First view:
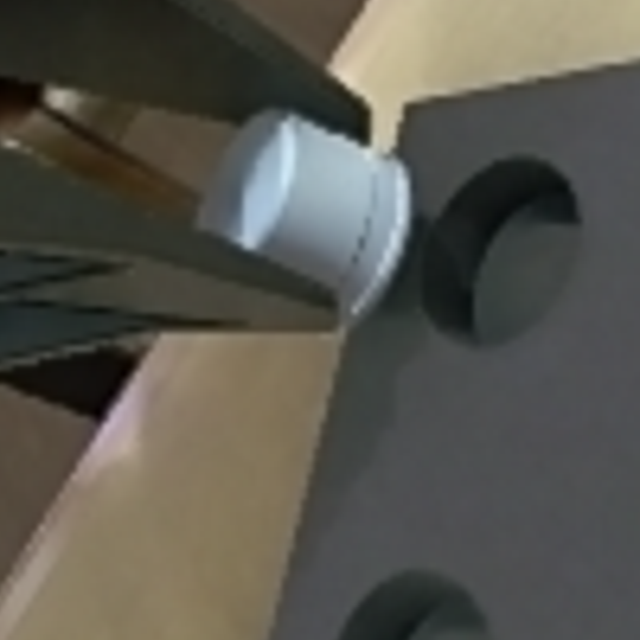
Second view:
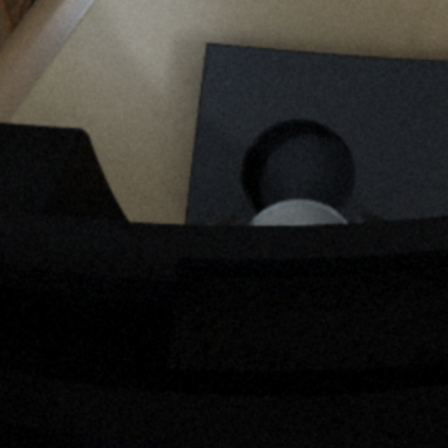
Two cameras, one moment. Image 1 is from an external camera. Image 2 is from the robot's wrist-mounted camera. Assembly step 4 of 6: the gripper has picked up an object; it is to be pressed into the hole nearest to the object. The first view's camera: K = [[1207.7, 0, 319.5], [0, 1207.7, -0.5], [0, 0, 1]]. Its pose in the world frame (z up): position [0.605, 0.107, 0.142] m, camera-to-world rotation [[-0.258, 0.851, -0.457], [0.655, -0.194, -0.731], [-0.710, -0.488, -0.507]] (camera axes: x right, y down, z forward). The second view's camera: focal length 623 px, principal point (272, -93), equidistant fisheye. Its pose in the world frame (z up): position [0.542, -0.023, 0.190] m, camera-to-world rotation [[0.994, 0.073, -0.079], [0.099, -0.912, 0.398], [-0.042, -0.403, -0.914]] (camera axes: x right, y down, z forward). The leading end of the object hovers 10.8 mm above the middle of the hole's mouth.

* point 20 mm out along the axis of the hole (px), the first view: (413, 198)
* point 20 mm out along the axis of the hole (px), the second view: (298, 175)
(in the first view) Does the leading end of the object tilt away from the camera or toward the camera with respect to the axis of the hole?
toward
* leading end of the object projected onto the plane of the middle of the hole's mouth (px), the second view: (298, 248)
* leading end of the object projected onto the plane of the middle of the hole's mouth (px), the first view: (398, 266)
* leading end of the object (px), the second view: (298, 253)
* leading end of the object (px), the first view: (355, 242)
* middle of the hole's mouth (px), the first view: (496, 248)
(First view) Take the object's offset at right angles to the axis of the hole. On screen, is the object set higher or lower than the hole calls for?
lower
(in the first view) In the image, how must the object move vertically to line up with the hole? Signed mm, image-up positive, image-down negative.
+11 mm
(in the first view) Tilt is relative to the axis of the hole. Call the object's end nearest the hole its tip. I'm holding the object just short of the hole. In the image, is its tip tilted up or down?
Up
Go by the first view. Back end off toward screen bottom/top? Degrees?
Toward screen bottom, 5°
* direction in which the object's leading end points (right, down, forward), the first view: [0.82, 0.42, 0.37]
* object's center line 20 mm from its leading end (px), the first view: (255, 200)
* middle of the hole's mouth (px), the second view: (298, 174)
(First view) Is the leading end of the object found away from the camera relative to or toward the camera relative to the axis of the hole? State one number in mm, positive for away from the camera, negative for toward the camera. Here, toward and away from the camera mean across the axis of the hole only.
19
